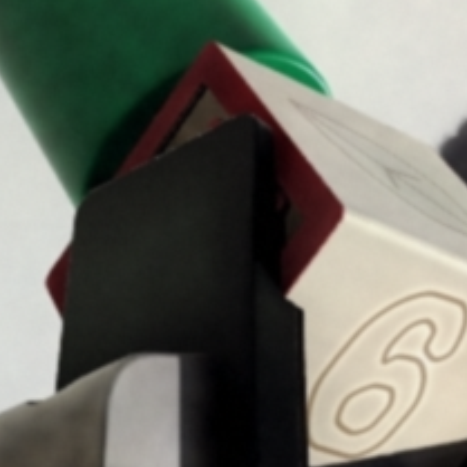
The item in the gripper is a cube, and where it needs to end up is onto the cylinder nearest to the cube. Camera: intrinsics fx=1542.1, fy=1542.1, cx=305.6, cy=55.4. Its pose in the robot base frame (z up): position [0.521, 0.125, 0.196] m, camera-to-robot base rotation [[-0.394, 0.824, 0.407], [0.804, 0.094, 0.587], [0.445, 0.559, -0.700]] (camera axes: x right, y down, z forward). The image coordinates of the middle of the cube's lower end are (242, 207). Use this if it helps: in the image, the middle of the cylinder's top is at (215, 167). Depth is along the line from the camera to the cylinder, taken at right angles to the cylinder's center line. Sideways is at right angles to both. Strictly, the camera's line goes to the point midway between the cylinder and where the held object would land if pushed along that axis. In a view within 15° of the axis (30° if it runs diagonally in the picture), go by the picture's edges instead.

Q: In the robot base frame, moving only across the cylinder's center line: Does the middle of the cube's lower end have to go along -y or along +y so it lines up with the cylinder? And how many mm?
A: 0.4 mm -y
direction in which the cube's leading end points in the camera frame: [-0.40, -0.47, 0.78]
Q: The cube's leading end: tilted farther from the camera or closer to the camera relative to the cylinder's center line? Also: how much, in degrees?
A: 7 degrees farther
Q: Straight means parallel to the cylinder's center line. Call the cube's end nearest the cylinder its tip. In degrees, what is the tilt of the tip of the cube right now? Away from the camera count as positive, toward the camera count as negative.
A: +7°
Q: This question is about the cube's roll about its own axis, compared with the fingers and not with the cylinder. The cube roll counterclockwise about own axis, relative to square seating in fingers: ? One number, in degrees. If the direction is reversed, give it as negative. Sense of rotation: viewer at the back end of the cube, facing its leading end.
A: 10
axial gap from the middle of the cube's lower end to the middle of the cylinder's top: 6.2 mm
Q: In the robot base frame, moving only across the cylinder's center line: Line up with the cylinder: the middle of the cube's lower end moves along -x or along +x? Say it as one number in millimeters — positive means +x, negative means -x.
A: -0.3
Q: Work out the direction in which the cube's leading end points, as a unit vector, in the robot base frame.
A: [0.09, 0.09, -0.99]
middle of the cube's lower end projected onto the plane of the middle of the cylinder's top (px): (217, 170)
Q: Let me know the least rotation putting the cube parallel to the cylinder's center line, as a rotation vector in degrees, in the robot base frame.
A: [-5, 5, 0]
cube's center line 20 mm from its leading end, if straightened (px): (331, 342)
